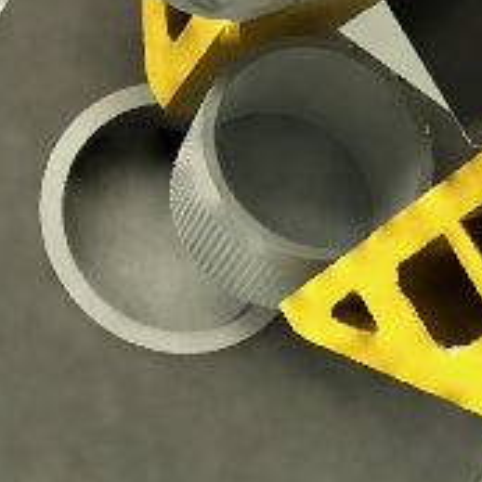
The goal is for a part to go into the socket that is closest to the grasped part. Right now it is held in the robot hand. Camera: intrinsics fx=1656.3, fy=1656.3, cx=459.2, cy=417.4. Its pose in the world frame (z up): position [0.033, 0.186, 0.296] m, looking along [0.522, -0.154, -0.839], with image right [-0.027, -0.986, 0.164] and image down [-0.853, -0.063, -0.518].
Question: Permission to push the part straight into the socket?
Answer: Not yet. Swing the part's rear end 3.3° right and 7.8° down in the image, pivoting on its leading end. Move the part 10 mm left. Then slide it straight in.

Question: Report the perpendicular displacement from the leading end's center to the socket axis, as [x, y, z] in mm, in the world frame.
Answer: [-1.5, 9.5, 2.0]

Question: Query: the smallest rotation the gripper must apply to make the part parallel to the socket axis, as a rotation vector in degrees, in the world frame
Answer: [4, -7, 0]

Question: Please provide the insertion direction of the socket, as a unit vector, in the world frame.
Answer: [0.40, 0.25, -0.88]

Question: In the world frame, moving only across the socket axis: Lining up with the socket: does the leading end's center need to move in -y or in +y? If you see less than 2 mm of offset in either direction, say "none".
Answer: +y

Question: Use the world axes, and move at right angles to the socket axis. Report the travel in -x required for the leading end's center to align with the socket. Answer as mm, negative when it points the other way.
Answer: 2
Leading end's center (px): [276, 208]
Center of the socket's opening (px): [179, 217]
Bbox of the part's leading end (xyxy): [167, 107, 380, 312]
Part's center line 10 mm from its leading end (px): [297, 178]
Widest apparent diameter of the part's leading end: 221 px
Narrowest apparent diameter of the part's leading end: 195 px
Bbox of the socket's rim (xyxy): [61, 102, 291, 332]
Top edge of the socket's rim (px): [182, 103]
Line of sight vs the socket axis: 19.2°
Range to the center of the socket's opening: 21.4 cm
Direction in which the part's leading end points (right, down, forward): [-0.35, 0.24, 0.91]
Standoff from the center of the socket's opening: 9 mm
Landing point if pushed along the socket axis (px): [254, 223]
